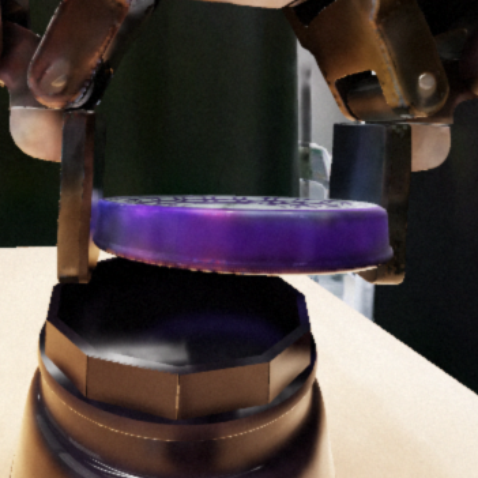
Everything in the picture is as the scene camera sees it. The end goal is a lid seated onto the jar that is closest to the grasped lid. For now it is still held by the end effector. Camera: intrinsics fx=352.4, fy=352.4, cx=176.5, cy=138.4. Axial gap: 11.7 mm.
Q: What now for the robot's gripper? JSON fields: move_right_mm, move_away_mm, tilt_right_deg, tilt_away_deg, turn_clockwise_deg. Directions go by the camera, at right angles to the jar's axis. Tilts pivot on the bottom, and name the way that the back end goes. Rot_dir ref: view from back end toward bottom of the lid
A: {"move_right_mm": -12.7, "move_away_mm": -3.2, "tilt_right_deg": 1, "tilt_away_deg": -7, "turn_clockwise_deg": 0}
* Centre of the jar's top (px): (178, 290)
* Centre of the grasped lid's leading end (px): (232, 240)
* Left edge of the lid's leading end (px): (98, 235)
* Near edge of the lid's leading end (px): (247, 275)
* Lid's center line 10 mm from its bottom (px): (233, 198)
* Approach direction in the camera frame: [-0.03, 1.00, 0.00]
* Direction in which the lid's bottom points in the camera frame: [-0.02, 0.99, -0.13]
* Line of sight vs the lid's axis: 81 deg
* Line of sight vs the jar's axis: 67 deg
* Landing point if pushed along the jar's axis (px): (231, 288)
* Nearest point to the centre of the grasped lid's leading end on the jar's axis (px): (180, 241)
